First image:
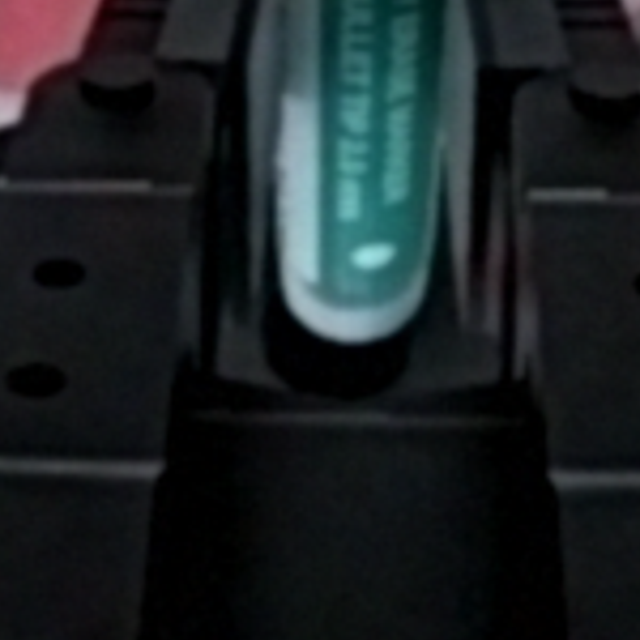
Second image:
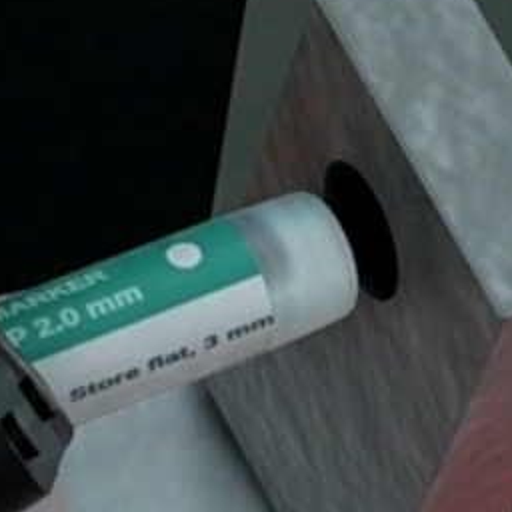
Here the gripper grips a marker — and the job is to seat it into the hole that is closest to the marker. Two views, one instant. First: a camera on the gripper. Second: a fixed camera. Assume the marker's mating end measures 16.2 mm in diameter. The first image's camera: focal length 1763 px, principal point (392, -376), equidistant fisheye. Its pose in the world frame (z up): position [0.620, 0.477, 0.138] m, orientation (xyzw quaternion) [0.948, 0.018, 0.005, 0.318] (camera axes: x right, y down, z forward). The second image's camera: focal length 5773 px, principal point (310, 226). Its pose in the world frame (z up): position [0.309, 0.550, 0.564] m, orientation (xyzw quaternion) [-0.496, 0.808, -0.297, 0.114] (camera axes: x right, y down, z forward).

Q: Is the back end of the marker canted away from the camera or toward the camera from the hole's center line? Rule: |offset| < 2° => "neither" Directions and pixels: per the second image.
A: neither
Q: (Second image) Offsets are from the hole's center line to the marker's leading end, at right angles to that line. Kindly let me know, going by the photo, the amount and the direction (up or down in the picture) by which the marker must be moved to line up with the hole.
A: Up, 1 mm
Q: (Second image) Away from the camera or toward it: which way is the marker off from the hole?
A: away
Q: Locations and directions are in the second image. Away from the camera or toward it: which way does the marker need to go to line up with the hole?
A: toward
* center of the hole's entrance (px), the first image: (336, 333)
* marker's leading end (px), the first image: (353, 287)
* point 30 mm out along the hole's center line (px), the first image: (340, 181)
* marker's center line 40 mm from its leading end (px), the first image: (361, 64)
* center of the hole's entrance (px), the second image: (360, 230)
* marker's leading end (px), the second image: (330, 250)
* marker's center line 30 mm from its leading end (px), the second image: (99, 340)
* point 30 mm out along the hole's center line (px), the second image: (128, 319)
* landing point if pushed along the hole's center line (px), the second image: (348, 243)
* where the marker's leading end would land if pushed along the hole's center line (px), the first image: (353, 298)
